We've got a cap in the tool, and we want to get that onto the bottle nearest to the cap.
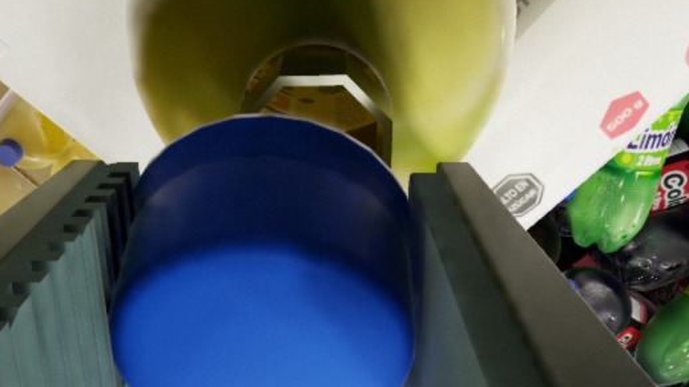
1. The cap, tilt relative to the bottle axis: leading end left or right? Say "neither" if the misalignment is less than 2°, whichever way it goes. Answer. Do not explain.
neither
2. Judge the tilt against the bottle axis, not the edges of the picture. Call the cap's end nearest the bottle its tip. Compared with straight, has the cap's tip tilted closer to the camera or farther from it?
Closer to the camera.
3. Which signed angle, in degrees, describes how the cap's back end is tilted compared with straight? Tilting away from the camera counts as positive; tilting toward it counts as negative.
+13°
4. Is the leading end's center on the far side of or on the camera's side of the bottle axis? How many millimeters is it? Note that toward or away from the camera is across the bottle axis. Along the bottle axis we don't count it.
camera's side, 2 mm
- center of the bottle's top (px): [313, 155]
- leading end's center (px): [271, 241]
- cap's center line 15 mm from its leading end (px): [263, 338]
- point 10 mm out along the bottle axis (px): [312, 179]
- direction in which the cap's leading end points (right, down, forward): [0.02, -0.73, 0.69]
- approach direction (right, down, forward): [0.02, -0.55, 0.83]
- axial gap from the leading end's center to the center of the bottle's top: 36 mm
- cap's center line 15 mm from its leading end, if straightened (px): [261, 310]
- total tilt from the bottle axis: 13°
